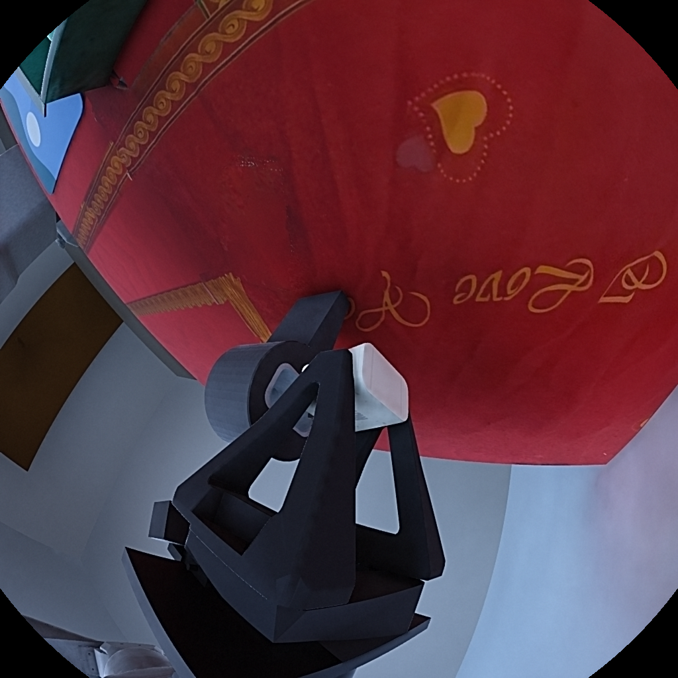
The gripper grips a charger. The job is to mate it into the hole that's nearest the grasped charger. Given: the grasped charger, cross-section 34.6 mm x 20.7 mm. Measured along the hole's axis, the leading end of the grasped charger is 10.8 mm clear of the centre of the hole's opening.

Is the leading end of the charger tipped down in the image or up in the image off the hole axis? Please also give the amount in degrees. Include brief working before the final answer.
Leading end at [300, 407]
30 mm back along its center line: [353, 393]
If it were straight, that would be at [356, 412]
The difference has a component of 18.8 px up in the image
At about 2.49 px/mm, that's 18.8 / 2.49 = 7.6 mm
Its rear end leans asin(7.6 / 30) = 15° that way, so its leading end points down in the image
Answer: Down, 15 degrees
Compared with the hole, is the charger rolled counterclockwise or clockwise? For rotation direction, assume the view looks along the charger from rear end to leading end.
Counterclockwise
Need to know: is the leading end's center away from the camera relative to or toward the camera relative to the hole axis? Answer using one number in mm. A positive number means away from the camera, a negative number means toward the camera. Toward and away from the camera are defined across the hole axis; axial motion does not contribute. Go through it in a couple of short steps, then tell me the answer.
Leading end at [300, 407], hole at [296, 401]
Gap along the axis ≈ 10.8 mm
Pushed straight in, it lands at [283, 405]
Its miss has a component of 12.1 px toward the camera
Scale that way ≈ 1.39 px/mm
Offset = 12.1 / 1.39 = 8.7 mm
Answer: -8.7
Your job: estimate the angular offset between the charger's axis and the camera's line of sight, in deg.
47 degrees
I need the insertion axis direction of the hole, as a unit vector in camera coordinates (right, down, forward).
[-0.83, 0.07, 0.56]
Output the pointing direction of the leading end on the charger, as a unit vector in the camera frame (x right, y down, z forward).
[-0.79, 0.32, 0.52]
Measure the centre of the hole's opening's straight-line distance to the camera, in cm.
14.8 cm
